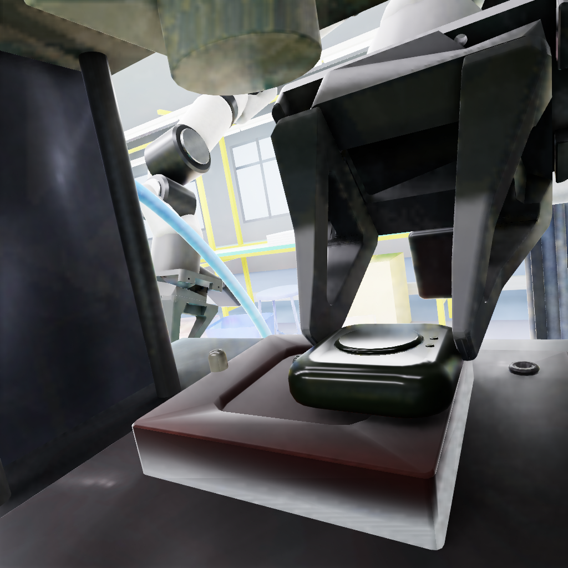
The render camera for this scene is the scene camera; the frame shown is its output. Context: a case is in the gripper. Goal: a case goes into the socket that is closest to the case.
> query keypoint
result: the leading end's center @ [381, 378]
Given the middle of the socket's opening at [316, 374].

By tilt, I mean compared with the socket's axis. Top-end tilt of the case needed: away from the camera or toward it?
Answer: The top end needs tilting 2° toward the camera.
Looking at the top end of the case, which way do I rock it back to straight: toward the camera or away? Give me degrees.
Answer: Toward the camera, 2°
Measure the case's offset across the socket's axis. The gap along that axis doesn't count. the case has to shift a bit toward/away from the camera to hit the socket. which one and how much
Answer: away, 12.7 mm
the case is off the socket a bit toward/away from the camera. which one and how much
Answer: toward, 12.7 mm
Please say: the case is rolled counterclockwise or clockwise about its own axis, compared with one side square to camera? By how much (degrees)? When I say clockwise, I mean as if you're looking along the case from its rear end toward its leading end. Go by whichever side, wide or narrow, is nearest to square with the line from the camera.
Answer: 18 degrees clockwise
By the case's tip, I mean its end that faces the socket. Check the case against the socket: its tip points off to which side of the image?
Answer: Left
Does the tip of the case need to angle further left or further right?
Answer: Further right
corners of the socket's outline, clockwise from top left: [201, 408], [288, 344], [413, 345], [365, 429]
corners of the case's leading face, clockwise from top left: [279, 407], [344, 349], [467, 353], [447, 427]
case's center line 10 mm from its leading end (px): [377, 342]
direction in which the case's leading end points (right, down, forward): [0.13, 0.98, 0.13]
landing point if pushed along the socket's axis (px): [382, 385]
